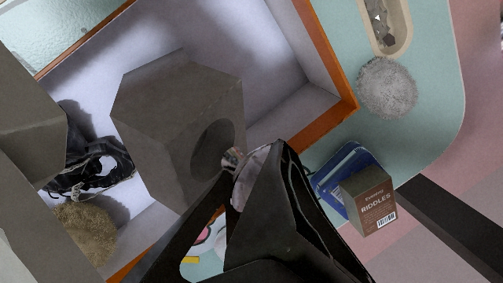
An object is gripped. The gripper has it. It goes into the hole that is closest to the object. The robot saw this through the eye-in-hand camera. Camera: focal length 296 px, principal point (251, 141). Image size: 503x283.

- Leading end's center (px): (229, 157)
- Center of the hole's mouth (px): (214, 150)
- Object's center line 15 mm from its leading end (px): (250, 171)
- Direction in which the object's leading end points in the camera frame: [-0.71, -0.44, 0.55]
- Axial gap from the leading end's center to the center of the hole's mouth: 9.3 mm
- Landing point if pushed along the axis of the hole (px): (215, 149)
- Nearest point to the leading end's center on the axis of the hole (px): (228, 158)

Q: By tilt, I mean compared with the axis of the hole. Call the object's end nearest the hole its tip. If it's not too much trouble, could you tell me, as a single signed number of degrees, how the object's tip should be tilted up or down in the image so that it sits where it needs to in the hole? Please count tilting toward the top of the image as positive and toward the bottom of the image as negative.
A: -7.3°

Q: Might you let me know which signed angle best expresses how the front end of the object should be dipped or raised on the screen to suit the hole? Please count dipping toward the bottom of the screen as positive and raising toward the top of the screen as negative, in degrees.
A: +7.3°

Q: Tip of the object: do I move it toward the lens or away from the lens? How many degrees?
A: Toward the lens, 8.4°

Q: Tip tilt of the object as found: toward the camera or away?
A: As found, the tip is tilted 8.4° away from the camera.

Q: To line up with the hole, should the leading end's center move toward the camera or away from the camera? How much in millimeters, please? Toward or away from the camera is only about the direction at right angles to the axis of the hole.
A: Toward, 0.5 mm

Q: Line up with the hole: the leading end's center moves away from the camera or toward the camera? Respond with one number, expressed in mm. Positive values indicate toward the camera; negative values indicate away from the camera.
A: 0.5
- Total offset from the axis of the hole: 0.8 mm
